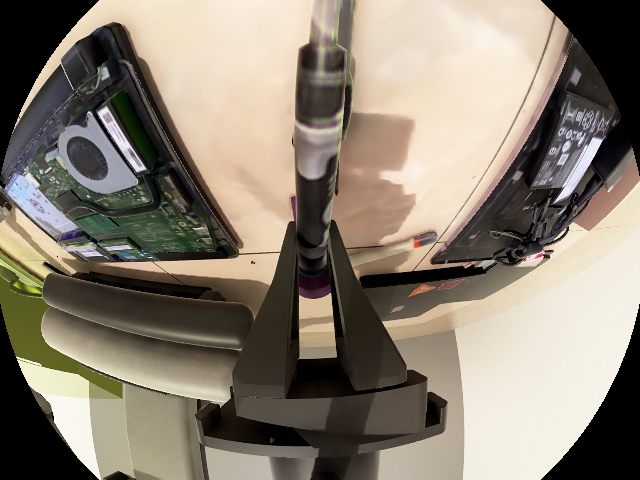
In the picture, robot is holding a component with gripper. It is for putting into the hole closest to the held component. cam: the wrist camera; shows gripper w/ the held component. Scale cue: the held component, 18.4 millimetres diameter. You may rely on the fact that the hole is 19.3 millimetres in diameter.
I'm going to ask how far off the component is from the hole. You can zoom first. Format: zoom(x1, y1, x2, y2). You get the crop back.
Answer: zoom(240, 180, 350, 290)
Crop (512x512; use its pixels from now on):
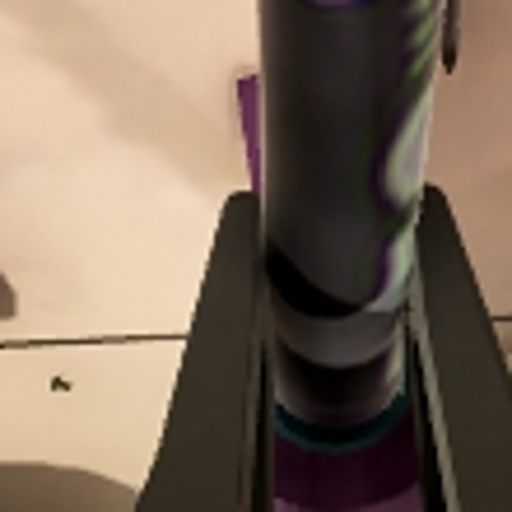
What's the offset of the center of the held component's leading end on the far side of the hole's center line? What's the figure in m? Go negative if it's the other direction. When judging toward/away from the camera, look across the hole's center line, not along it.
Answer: 0.0000
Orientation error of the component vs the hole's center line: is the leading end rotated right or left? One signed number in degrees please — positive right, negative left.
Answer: -4
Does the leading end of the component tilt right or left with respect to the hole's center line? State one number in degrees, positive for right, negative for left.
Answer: -4
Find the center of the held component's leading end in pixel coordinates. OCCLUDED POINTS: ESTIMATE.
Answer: [335, 369]
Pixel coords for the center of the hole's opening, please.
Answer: [334, 379]
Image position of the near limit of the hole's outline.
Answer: [343, 444]
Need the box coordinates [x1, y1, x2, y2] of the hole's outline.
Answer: [266, 318, 404, 444]
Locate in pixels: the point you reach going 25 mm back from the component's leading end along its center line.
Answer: [338, 276]
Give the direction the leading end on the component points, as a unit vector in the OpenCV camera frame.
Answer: [-0.05, 0.51, 0.86]
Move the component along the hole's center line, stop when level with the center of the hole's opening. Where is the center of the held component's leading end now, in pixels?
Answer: [336, 379]
